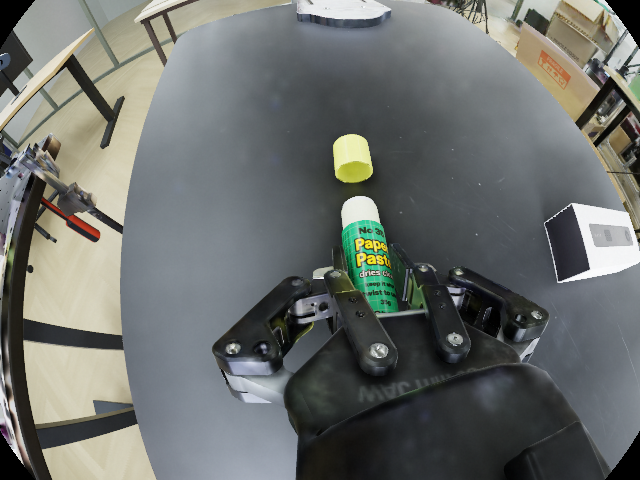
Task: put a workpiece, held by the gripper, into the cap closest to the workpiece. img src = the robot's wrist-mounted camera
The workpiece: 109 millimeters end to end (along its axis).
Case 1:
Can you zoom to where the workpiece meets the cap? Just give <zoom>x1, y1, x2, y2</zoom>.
<zoom>250, 120, 490, 360</zoom>
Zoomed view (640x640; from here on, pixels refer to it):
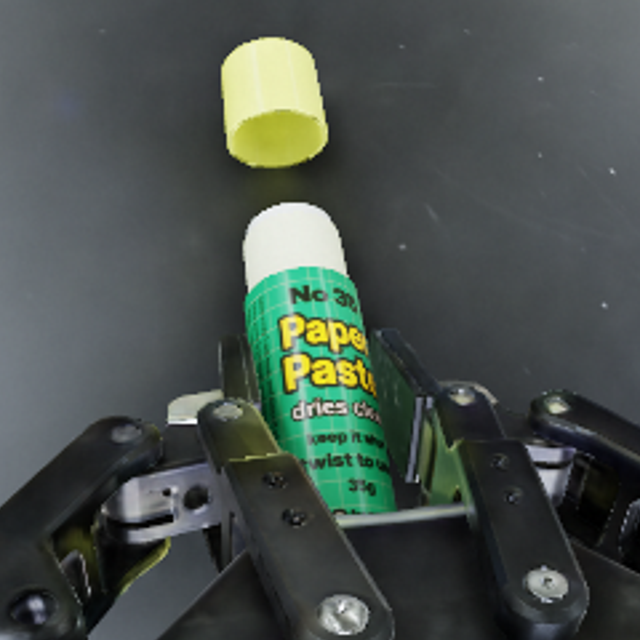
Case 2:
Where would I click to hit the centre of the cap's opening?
(277, 140)
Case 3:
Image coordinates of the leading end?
(289, 231)
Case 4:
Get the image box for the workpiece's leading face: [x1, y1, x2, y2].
[246, 201, 332, 259]
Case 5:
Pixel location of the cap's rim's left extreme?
(231, 146)
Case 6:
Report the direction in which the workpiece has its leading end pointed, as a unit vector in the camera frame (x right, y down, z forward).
[-0.03, -0.82, 0.56]
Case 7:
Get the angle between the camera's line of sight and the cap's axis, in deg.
55°
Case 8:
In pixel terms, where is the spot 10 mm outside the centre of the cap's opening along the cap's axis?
(281, 168)
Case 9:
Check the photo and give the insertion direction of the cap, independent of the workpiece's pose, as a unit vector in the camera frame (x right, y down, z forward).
[-0.04, -0.93, 0.36]
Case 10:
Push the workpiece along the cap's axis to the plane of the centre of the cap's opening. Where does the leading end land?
(279, 147)
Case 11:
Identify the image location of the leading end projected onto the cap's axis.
(287, 225)
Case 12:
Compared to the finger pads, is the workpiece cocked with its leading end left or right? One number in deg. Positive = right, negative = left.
0
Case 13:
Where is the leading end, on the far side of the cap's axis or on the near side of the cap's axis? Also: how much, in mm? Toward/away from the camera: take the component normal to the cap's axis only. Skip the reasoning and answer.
far side, 3.7 mm
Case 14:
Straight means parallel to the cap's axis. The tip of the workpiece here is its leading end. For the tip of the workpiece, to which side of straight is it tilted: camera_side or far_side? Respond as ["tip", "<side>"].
["tip", "far_side"]
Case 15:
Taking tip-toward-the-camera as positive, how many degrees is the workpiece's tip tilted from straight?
-13 degrees
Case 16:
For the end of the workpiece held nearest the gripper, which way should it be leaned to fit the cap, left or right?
left
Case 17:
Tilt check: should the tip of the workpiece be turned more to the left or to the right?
right
